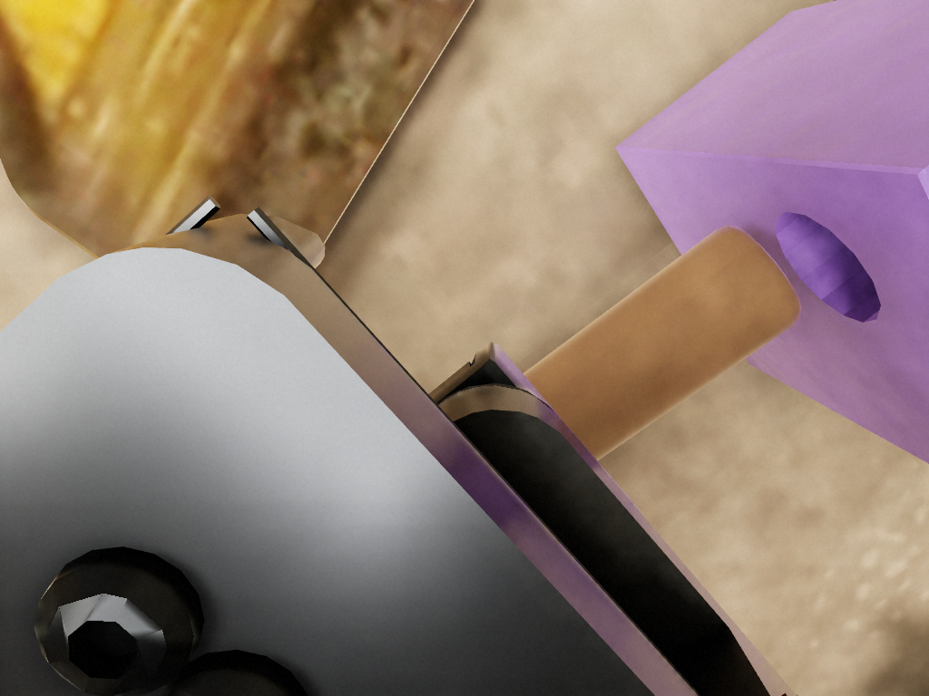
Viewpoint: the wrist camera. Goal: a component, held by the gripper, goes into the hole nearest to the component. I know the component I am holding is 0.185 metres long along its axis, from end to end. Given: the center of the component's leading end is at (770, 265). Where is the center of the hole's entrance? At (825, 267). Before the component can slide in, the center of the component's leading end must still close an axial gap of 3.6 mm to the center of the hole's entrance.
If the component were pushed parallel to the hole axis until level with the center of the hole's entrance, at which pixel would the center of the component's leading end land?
(788, 251)

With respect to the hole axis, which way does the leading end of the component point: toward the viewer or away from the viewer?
Toward

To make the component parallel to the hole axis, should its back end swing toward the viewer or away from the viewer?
Toward

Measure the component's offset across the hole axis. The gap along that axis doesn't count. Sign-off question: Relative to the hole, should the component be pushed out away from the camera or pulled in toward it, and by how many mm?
In toward the camera, 6.0 mm

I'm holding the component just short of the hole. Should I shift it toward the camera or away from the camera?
I should shift it toward the camera.

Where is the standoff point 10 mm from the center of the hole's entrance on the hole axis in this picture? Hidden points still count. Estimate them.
(769, 309)

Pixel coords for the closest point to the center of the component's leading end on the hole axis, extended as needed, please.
(805, 282)

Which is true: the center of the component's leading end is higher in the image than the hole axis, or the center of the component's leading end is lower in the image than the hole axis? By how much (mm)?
Higher, 5.1 mm

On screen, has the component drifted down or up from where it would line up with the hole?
Up

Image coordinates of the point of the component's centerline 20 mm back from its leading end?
(661, 342)
